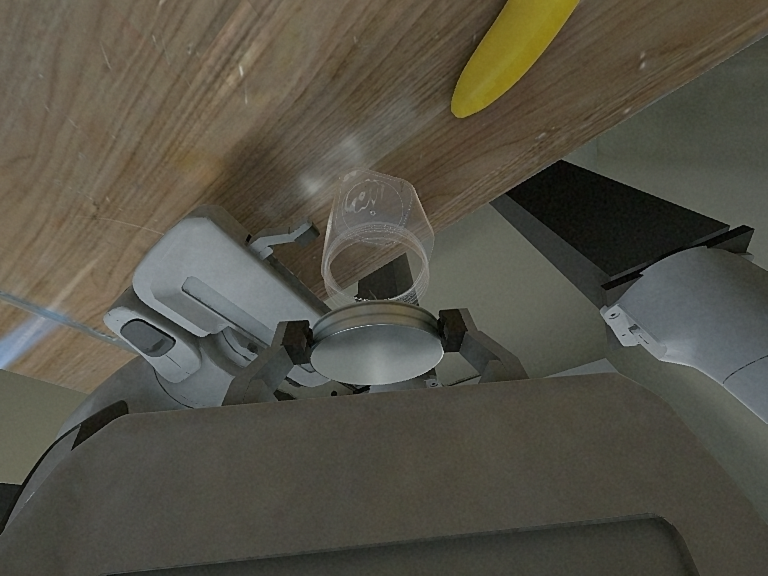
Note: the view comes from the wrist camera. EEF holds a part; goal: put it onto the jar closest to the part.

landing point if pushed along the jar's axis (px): [374, 300]
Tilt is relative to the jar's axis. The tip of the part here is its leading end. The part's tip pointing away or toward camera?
toward
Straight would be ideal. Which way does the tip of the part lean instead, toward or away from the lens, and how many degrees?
Toward the lens, 8°
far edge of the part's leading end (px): [378, 366]
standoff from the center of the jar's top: 36.8 mm
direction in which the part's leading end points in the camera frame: [-0.07, -0.75, 0.66]
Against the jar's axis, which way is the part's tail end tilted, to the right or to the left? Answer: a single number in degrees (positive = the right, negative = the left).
0
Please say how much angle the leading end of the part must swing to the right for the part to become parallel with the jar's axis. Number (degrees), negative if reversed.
0
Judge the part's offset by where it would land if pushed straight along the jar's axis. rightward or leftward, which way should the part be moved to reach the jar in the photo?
rightward
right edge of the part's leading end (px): [439, 334]
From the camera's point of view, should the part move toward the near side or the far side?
Toward the near side.
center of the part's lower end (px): [376, 339]
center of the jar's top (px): [377, 284]
